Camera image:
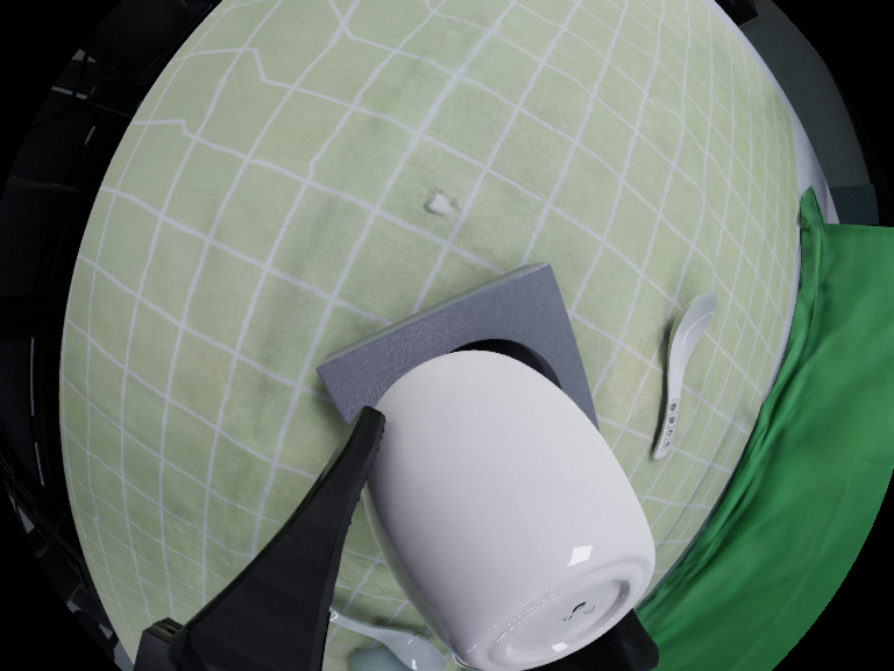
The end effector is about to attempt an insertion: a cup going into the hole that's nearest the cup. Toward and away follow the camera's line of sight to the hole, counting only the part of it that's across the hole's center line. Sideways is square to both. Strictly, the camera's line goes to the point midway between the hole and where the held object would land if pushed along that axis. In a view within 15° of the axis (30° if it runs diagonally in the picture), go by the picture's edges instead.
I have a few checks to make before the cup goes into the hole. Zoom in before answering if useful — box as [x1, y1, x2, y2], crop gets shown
[210, 141, 740, 671]
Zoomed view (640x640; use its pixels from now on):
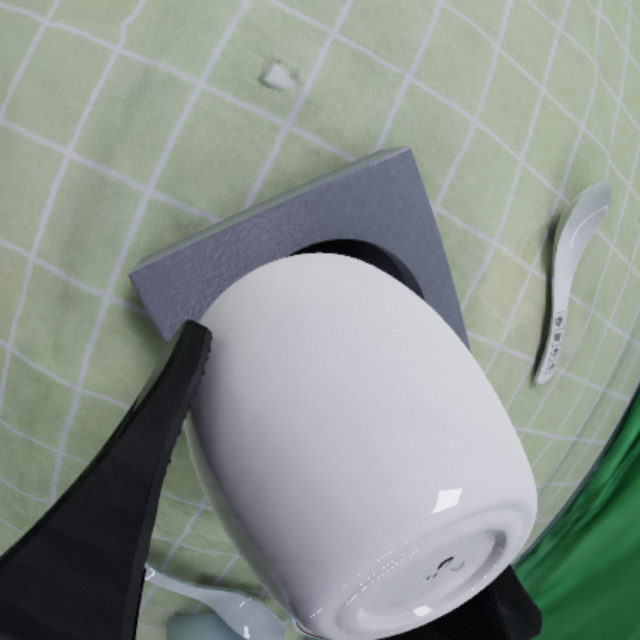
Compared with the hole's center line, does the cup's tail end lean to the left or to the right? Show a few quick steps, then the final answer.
Leading end at [311, 376]
50 mm back along its center line: [378, 488]
If it were straight, that would be at [370, 490]
The difference has a component of 7.9 px to the right
At about 5.03 px/mm, that's 7.9 / 5.03 = 1.6 mm
Its tail end leans asin(1.6 / 50) = 2° that way, so its leading end points to the left
So: right
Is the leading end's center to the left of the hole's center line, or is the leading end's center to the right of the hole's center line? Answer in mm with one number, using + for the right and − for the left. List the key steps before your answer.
Leading end at [311, 376], hole at [339, 342]
Gap along the axis ≈ 25.5 mm
Pushed straight in, it lands at [294, 343]
Its miss has a component of 38.1 px to the left
Scale that way ≈ 2.71 px/mm
Offset = 38.1 / 2.71 = 14.1 mm
So: -14.1
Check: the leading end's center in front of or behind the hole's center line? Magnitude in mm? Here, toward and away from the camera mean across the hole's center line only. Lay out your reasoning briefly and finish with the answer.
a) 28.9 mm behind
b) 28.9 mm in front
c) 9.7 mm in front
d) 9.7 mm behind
Leading end at [311, 376], hole at [339, 342]
Gap along the axis ≈ 25.5 mm
Pushed straight in, it lands at [294, 343]
Its miss has a component of 22.9 px toward the viewer
Scale that way ≈ 2.36 px/mm
Offset = 22.9 / 2.36 = 9.7 mm
So: c
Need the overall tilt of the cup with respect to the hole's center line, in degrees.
2°
